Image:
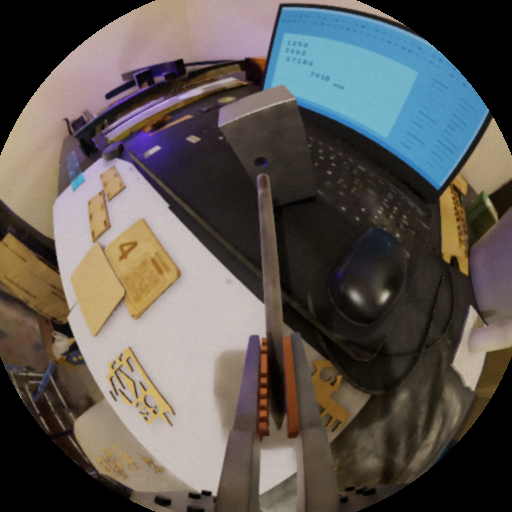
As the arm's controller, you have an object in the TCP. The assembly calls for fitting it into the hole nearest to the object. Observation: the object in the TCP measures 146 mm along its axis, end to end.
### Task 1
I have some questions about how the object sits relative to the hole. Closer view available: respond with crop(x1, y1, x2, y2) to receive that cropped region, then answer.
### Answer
crop(220, 140, 320, 240)
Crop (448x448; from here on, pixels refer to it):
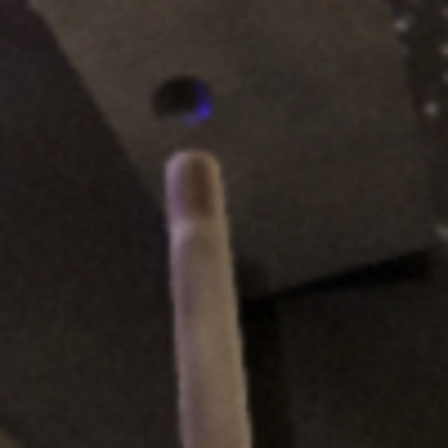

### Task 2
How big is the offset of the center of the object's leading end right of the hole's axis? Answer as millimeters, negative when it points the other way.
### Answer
-0.7

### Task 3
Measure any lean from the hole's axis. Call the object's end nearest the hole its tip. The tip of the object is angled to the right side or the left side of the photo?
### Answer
It is angled to the right side.
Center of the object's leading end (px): (192, 169)
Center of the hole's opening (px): (182, 102)
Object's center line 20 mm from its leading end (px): (201, 268)
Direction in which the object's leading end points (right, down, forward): [-0.04, -0.91, 0.40]
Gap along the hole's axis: 16.8 mm
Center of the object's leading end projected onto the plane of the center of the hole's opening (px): (178, 102)
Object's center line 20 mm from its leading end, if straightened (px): (211, 267)
